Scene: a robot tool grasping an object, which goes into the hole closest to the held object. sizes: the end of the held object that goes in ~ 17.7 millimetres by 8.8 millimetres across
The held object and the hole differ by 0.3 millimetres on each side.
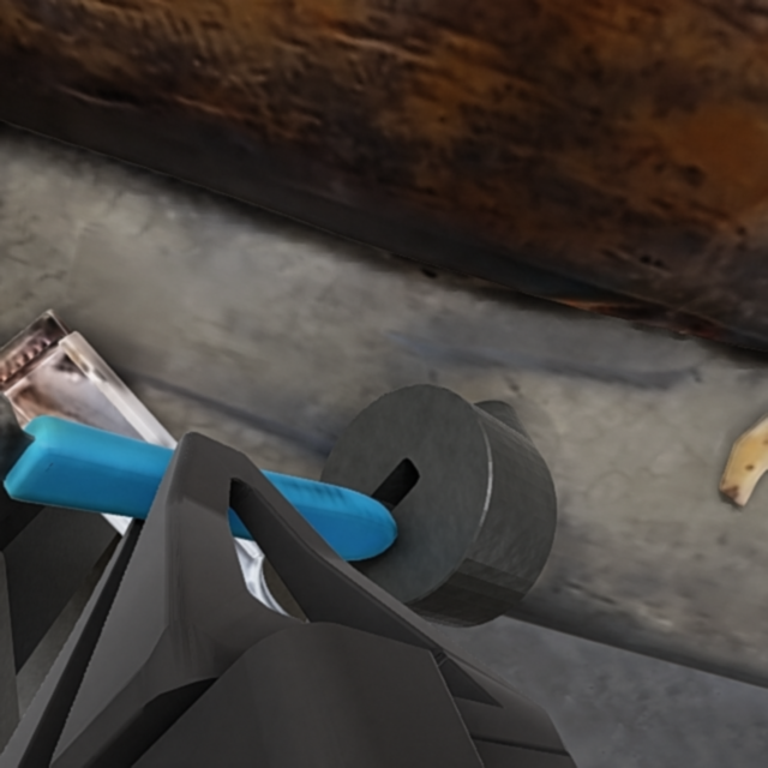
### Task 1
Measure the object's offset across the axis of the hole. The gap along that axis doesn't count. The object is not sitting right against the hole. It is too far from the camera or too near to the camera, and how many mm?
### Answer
Too near to the camera, by 4.2 mm.
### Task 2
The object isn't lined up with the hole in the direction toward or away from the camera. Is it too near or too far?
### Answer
Too near
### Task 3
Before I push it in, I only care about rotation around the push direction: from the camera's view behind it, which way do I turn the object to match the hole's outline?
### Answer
Counterclockwise
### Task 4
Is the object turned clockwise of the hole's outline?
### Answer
Yes.
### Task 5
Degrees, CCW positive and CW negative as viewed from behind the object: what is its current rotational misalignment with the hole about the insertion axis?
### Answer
-4°
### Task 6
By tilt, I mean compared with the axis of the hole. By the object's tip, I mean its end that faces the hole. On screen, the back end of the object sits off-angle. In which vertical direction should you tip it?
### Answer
Up
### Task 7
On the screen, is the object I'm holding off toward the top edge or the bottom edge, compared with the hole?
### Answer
bottom
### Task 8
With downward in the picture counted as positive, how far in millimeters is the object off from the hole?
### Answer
+12.2 mm
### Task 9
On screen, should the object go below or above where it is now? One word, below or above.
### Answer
above
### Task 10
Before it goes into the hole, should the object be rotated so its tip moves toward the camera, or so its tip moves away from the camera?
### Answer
It should be rotated so its tip moves toward the camera.
